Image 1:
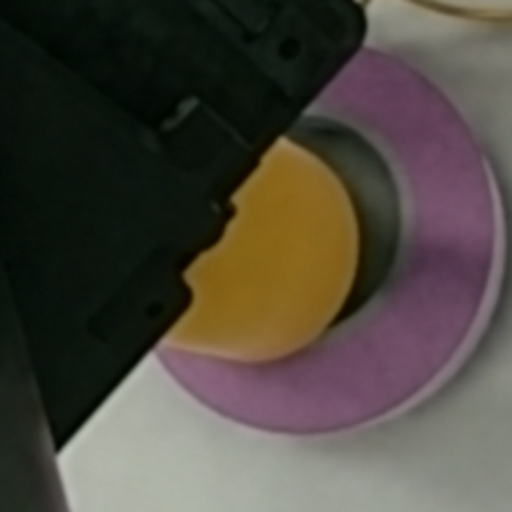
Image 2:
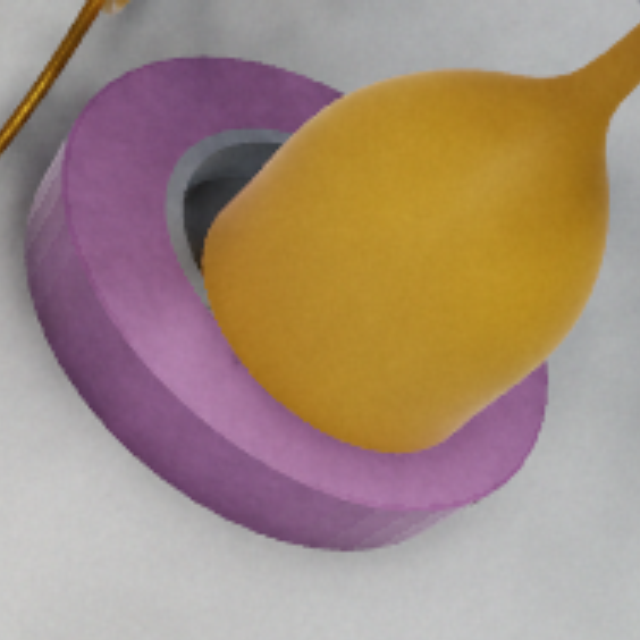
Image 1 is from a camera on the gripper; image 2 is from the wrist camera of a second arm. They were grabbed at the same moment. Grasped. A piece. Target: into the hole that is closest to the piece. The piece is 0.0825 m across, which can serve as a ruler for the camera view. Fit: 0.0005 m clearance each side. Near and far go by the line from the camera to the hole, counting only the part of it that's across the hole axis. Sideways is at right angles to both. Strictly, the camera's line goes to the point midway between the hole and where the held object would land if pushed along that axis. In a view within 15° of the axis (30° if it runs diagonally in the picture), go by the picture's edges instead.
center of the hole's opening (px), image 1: [292, 219]
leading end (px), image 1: [254, 245]
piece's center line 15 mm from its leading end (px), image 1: [238, 239]
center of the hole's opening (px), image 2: [325, 263]
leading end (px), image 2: [344, 315]
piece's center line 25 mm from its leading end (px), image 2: [389, 274]
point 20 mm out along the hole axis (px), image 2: [360, 229]
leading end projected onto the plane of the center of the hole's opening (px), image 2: [341, 318]
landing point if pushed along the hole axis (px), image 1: [255, 246]
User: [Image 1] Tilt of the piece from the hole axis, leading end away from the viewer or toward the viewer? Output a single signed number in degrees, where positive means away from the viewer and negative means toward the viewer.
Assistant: -1
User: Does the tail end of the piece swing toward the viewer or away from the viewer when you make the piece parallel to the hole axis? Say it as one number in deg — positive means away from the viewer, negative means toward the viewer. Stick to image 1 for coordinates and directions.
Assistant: -1
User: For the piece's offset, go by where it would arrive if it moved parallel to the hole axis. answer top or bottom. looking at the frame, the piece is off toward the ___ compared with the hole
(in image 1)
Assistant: bottom
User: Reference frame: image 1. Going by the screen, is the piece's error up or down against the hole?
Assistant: The error is down on the screen.
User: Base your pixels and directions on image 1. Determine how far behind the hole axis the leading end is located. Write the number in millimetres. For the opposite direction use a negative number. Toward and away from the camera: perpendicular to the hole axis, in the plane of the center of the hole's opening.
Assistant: +10
